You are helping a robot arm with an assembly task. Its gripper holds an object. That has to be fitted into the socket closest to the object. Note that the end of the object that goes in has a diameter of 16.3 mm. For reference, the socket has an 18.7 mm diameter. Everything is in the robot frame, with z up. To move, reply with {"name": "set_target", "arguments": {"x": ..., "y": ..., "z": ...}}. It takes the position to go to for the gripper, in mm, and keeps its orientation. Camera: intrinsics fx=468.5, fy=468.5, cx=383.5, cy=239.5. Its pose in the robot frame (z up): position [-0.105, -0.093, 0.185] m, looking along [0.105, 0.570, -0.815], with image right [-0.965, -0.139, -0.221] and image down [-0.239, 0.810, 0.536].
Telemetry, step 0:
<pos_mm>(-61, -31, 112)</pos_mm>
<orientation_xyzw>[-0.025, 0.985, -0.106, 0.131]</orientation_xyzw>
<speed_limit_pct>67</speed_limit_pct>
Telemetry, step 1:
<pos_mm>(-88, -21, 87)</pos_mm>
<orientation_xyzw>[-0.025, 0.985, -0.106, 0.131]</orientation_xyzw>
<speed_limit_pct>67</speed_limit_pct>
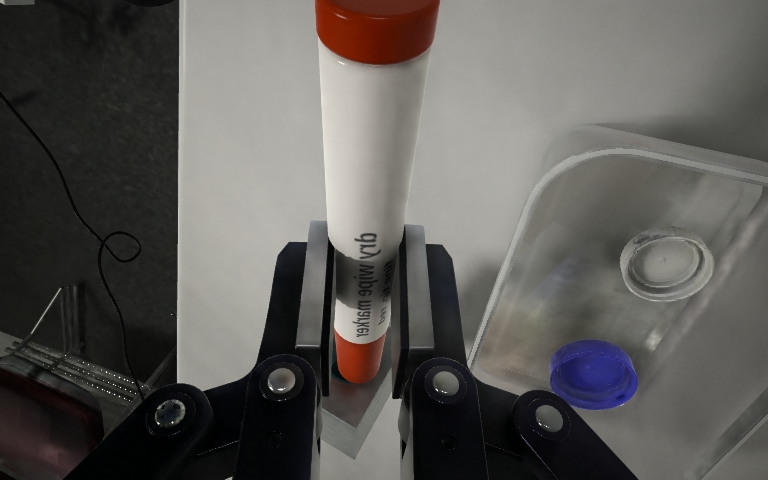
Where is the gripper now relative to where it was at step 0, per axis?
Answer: (-27, 10, -25)
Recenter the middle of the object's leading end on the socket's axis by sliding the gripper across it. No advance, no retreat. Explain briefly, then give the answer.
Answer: Now at (-88, -21, 87)
Move by (4, -1, -2)
x: -88 + 4 = -84
y: -21 - 1 = -22
z: 87 - 2 = 85
Answer: {"name": "set_target", "arguments": {"x": -84, "y": -22, "z": 85}}
